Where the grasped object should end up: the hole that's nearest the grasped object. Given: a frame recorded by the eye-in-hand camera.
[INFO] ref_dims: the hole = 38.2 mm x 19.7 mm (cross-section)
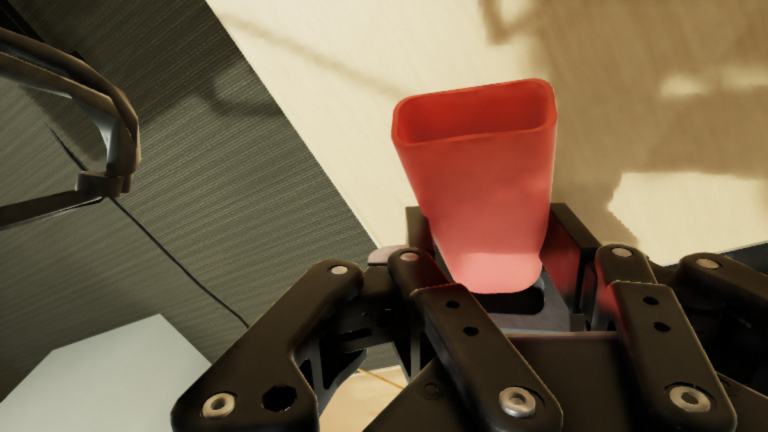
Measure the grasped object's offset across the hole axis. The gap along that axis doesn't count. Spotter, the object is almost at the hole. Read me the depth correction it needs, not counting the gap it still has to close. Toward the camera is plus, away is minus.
+5.3 mm

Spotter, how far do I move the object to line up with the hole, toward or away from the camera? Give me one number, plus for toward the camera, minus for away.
+5.3 mm

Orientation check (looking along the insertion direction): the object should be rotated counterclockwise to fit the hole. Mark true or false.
False
